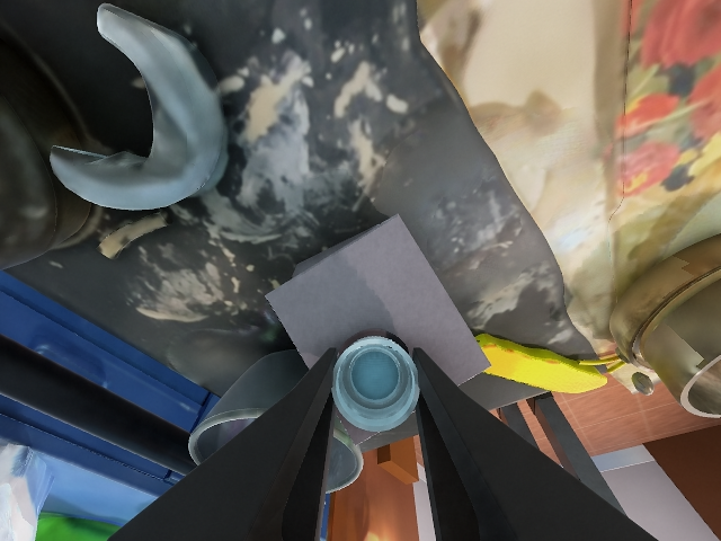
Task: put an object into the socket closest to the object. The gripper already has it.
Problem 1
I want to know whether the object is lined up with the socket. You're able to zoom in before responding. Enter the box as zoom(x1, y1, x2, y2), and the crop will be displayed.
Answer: zoom(280, 290, 450, 460)
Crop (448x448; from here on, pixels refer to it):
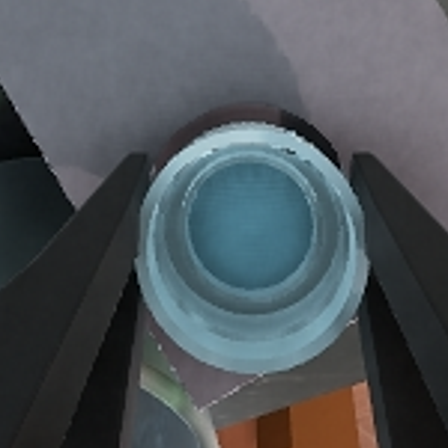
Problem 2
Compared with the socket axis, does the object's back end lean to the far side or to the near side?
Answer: Near side
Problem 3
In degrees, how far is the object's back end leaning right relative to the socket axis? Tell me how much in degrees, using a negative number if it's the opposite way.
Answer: 0
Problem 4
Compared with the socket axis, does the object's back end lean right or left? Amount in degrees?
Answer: 0°
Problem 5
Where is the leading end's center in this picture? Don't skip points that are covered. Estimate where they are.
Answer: (250, 219)
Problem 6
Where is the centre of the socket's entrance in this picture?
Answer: (248, 205)
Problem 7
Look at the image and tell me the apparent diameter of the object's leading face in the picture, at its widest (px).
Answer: 200 px
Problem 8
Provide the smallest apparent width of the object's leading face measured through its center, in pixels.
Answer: 191 px
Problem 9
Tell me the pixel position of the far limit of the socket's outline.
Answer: (252, 308)
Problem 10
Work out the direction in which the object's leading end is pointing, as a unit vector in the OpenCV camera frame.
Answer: [0.05, 0.14, 0.99]
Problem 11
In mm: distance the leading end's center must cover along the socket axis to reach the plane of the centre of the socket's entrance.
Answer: 5.4 mm
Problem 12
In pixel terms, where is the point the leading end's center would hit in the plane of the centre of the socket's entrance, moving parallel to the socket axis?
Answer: (249, 206)
